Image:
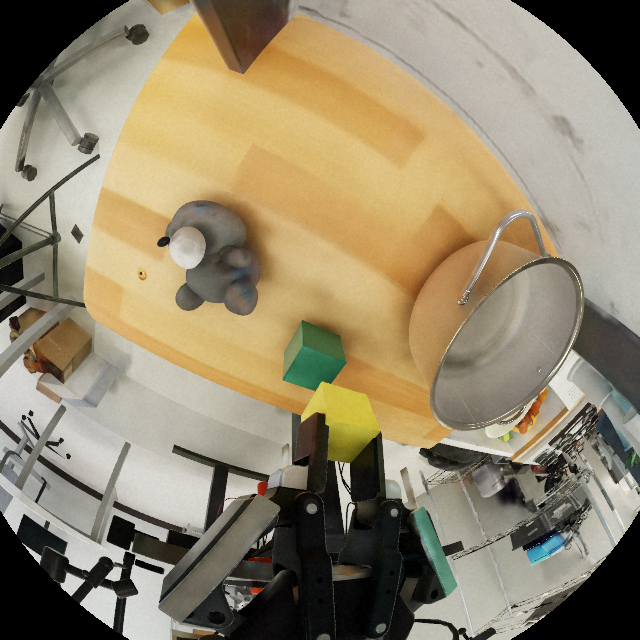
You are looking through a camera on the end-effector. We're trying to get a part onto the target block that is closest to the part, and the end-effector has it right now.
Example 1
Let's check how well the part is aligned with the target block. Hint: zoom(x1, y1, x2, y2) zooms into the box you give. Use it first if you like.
zoom(230, 310, 400, 480)
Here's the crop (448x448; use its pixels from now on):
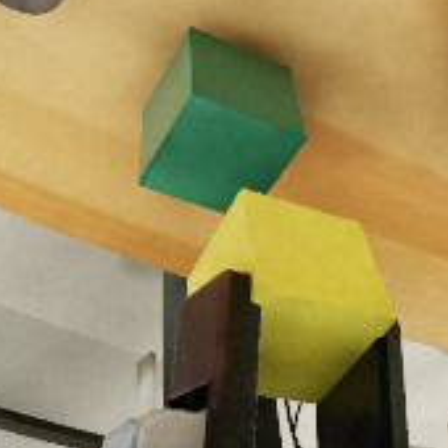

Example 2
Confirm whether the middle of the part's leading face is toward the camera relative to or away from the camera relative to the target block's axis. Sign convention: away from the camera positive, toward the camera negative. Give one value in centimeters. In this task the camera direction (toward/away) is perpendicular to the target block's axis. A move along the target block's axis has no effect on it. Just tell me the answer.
1.27

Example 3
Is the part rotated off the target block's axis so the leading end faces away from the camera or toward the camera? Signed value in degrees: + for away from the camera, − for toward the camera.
6

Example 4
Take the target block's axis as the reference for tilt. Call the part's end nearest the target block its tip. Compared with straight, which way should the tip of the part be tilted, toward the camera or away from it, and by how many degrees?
Toward the camera, 6°

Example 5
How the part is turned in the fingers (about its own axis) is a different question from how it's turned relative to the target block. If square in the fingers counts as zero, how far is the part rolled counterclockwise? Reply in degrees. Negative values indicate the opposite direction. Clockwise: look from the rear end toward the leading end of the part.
2

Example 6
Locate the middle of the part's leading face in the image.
[272, 253]

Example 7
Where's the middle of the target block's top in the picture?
[221, 163]

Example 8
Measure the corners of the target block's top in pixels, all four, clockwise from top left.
[191, 93], [310, 138], [247, 222], [135, 186]

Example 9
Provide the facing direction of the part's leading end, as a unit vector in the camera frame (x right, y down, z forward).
[-0.10, -0.40, 0.91]

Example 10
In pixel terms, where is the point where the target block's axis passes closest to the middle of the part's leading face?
[226, 218]

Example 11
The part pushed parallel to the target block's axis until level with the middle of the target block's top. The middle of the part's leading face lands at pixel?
[264, 198]

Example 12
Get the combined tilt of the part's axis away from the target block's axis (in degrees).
7°
